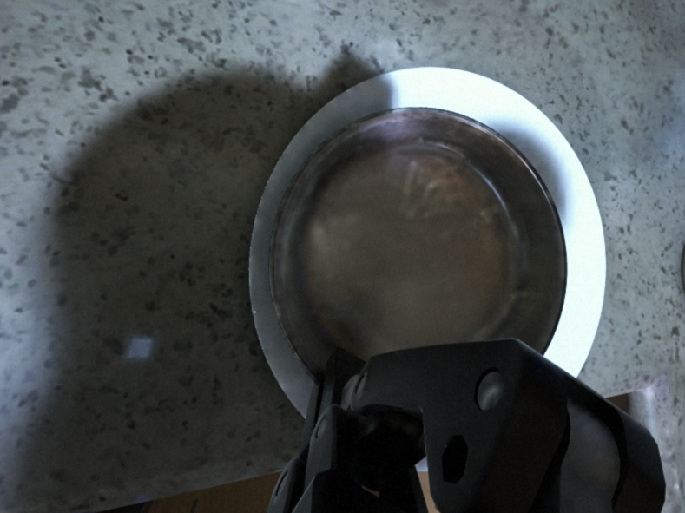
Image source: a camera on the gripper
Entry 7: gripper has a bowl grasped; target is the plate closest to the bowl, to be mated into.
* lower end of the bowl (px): (416, 250)
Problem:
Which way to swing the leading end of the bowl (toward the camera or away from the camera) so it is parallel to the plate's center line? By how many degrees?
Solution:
toward, 7°
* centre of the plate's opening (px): (460, 253)
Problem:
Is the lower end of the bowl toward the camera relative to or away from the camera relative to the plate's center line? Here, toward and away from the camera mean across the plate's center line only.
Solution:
toward
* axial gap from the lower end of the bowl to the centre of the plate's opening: 11.3 mm
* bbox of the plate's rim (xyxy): [261, 77, 599, 459]
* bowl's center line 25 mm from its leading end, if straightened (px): (437, 255)
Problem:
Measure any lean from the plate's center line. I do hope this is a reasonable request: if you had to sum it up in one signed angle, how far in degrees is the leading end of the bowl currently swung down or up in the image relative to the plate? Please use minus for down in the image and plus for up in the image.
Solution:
-3°
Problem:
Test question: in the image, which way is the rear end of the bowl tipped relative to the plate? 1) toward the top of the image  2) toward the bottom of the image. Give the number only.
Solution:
1
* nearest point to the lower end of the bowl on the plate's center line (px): (471, 255)
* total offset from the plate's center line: 32.2 mm
